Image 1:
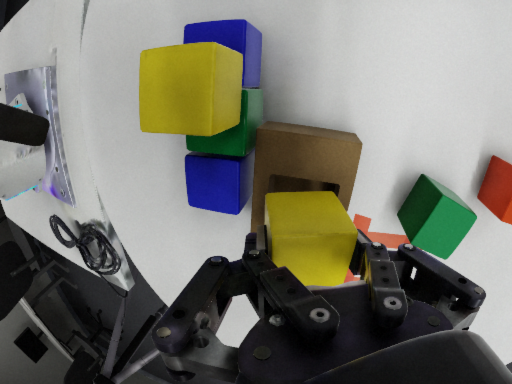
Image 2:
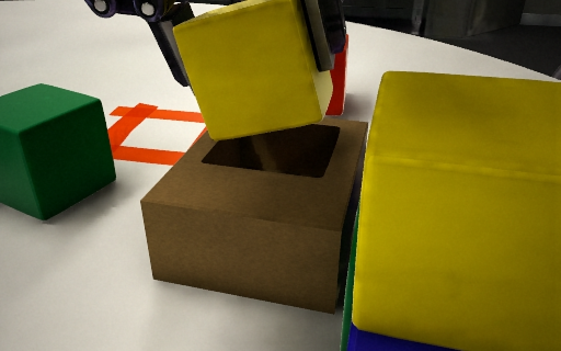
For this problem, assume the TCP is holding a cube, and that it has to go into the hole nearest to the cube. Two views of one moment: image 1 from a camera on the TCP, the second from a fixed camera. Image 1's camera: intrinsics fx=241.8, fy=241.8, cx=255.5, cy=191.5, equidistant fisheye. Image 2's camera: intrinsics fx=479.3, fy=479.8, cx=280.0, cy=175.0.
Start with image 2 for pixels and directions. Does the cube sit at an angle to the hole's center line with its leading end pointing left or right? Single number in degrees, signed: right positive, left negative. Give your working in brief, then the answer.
Leading end at [277, 114]
50 mm back along its center line: [247, 3]
If it were straight, that would be at [277, 0]
The difference has a component of 30.2 px left
At about 2.41 px/mm, that's 30.2 / 2.41 = 12.5 mm
Its back end leans asin(12.5 / 50) = 14° that way, so its leading end points right
=> 14
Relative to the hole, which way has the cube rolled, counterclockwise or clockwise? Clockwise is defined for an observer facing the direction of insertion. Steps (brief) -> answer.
Across its leading end, its midline runs from [227, 123] to [330, 104]
Matched to the hole, that would run from [228, 122] to [329, 106]
So it's rolled about 4° counterclockwise
=> counterclockwise
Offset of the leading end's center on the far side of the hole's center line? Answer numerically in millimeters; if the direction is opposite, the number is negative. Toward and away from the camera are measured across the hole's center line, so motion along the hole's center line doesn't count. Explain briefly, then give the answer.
Image 2: leading end at [277, 114], hole at [276, 143]
Image 1: leading end at [297, 219], hole at [299, 209]
Let g be the gap along the axis, d the offset away from image 2's camera, and s the offset to the right in image 2
s ≈ 0.4 mm
In image 2 it looks 13.2 mm out along the axis: 0.9 g + 0.44 d = 13.2
In image 1 it looks 7.6 mm out along the axis: 0.48 g + 0.84 d + 0.25 s = 7.6
Solving: g = 14.3 mm, d = 0.8 mm
=> 0.8
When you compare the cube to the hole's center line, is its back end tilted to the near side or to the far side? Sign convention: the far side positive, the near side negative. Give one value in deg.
6
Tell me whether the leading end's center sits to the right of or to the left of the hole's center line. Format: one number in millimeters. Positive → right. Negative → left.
0.4
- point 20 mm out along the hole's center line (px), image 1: [297, 222]
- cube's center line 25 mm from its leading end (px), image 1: [303, 240]
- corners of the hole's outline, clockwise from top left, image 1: [269, 173], [340, 184], [326, 242], [264, 231]
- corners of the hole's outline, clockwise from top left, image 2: [239, 115], [342, 127], [323, 179], [199, 162]
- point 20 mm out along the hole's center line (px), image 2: [276, 103]
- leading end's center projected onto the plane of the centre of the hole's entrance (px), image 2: [276, 142]
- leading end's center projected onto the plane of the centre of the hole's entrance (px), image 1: [299, 210]
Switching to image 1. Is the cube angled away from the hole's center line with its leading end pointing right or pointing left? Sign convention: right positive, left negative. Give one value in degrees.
-16
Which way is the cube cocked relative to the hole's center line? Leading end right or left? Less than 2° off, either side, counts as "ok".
left
